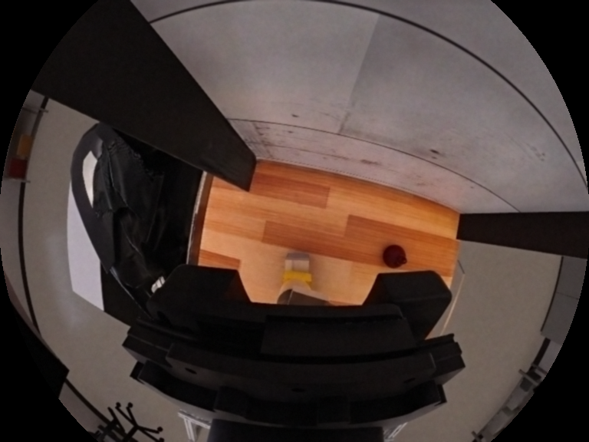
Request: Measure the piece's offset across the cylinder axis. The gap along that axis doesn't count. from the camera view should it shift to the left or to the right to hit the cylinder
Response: to the left
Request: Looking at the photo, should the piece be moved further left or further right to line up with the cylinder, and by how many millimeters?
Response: Further left, 9.4 mm
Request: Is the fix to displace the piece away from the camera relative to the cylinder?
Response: Yes
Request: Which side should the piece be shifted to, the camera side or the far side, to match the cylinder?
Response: The far side, 1.8 mm.
